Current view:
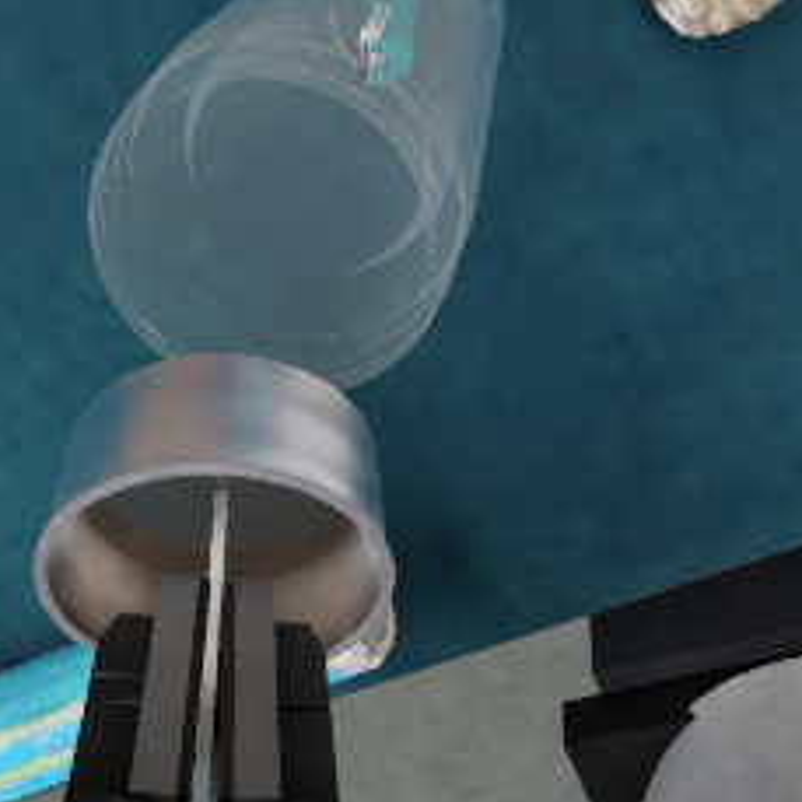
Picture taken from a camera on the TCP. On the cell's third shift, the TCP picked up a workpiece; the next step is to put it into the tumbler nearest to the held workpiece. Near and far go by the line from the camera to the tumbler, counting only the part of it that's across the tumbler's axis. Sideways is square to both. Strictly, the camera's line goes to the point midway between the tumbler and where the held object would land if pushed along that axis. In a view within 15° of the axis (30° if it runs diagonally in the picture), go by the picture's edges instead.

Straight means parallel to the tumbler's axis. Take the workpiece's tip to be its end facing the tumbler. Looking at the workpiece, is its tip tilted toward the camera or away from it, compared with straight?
toward
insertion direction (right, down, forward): [0.17, -0.35, 0.92]
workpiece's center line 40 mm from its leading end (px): [206, 708]

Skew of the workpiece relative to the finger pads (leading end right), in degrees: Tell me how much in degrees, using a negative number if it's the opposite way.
0
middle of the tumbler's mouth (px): [264, 238]

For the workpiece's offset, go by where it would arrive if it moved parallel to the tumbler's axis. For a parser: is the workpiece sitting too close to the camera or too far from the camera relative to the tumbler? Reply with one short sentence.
It is too far from the camera.

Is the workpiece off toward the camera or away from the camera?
away from the camera
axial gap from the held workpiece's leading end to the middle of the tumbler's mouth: 24 mm
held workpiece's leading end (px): [223, 463]
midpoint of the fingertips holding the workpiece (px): [210, 666]
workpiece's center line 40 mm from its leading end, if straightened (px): [142, 643]
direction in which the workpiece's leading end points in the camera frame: [-0.02, -0.60, 0.80]

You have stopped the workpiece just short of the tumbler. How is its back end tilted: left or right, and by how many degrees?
Right, 16°

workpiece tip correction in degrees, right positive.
16
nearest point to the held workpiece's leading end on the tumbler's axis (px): [229, 300]
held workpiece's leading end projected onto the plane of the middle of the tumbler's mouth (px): [258, 386]
